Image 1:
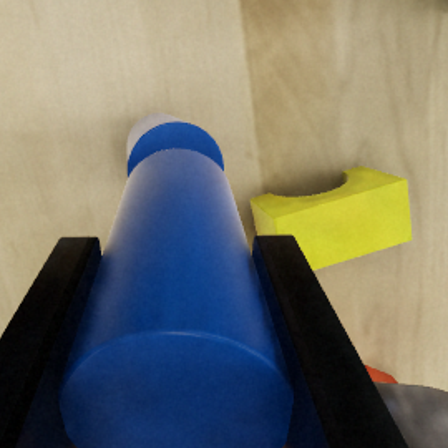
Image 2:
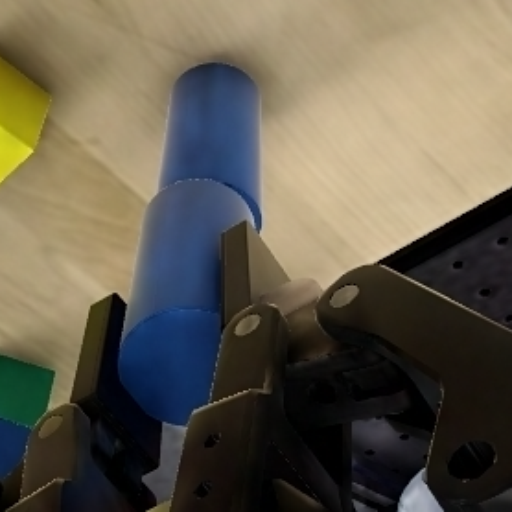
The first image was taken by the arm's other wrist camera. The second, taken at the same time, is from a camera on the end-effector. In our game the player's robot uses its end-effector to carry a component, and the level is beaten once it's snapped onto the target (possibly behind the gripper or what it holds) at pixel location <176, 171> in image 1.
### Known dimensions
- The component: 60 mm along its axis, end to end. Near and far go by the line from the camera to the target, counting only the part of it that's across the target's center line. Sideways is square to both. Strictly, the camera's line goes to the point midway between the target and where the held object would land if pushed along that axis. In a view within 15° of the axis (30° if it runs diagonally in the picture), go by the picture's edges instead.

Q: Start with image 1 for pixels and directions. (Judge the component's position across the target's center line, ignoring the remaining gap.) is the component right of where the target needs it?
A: no
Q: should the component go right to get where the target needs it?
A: yes
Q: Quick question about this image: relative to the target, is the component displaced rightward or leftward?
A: It's displaced leftward.
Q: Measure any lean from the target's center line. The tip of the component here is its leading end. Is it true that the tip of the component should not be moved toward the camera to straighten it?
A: Yes
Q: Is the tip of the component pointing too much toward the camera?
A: Yes
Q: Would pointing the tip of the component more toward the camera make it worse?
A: Yes
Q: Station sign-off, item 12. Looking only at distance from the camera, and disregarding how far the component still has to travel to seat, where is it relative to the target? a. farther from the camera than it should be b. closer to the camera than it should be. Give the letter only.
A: a
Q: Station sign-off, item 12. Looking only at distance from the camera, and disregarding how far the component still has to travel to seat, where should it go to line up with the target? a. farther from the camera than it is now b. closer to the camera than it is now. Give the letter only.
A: b
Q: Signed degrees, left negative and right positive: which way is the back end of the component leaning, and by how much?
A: -12°
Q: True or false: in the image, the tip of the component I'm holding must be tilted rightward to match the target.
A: False
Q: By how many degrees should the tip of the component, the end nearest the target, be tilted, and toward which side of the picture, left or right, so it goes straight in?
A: 12° to the left
